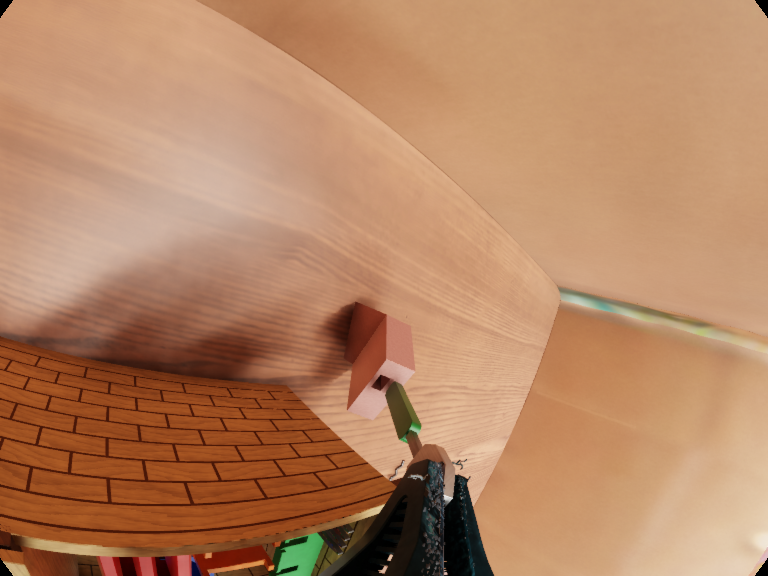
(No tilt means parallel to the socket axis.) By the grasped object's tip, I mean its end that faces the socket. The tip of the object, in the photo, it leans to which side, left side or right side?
left

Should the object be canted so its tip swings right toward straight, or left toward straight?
Right

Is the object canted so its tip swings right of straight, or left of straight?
Left

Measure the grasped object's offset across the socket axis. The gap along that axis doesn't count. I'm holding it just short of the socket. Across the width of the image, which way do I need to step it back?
To the left.

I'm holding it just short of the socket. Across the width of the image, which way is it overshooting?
To the right.

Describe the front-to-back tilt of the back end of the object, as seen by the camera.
Leaning toward the camera

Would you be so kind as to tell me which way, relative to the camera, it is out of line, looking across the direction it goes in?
Away from the camera

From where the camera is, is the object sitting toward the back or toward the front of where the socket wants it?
back
